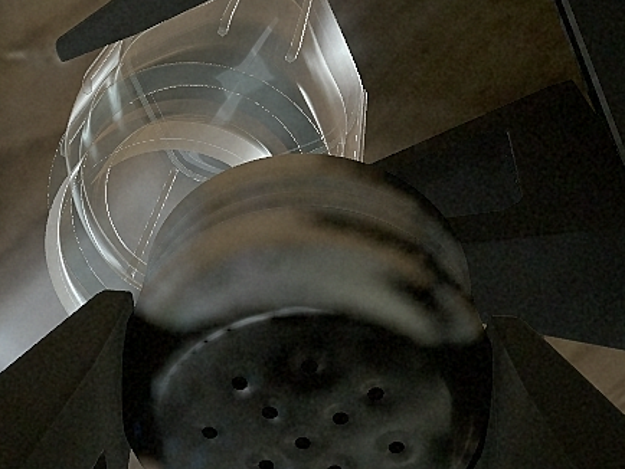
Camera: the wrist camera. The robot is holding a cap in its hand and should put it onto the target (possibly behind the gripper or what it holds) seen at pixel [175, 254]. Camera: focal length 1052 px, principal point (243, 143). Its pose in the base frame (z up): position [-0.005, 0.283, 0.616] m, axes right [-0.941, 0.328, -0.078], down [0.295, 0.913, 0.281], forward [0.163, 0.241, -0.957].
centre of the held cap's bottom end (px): (305, 294)
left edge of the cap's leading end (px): (146, 265)
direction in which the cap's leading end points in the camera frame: [0.07, -0.46, 0.89]

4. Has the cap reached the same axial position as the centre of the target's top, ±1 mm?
no
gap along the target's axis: 9.7 mm
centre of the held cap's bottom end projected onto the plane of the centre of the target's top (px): (307, 258)

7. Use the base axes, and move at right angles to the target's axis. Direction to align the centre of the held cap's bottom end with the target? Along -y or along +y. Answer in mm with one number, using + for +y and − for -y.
-4.9

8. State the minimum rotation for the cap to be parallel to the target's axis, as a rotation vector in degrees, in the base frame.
[11, -3, 0]

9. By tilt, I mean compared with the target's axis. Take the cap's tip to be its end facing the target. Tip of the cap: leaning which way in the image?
Left

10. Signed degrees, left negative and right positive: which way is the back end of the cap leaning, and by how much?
+3°

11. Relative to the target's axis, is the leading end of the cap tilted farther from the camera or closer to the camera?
closer

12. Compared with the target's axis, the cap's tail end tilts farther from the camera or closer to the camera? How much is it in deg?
farther, 11°

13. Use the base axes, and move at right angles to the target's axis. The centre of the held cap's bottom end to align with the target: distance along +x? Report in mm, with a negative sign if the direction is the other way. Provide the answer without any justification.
14.1

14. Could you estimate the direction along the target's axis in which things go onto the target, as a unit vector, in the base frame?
[0.00, 0.00, -1.00]
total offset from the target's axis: 14.9 mm
